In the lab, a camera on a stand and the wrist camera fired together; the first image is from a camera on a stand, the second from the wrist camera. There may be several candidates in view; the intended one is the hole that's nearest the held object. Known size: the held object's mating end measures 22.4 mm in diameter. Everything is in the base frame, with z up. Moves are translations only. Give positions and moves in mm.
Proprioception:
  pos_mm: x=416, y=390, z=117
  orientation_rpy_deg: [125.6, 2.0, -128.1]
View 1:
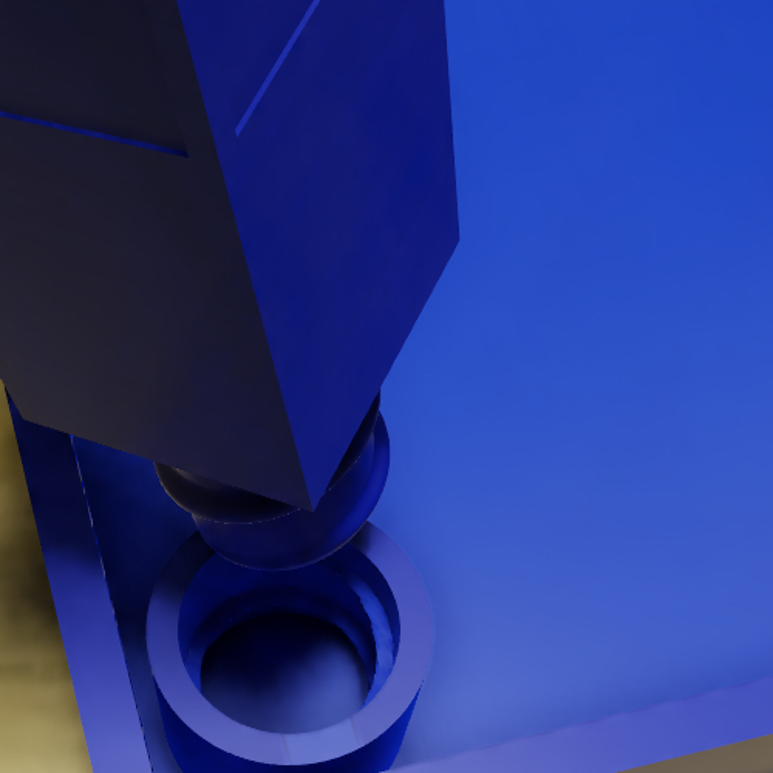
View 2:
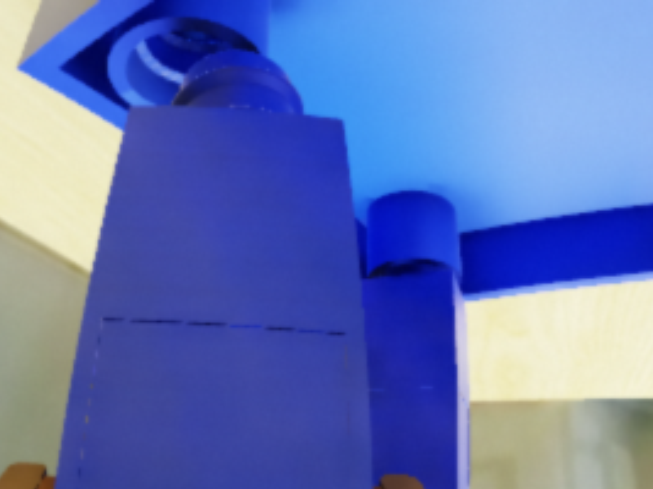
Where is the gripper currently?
x=416, y=390, z=117
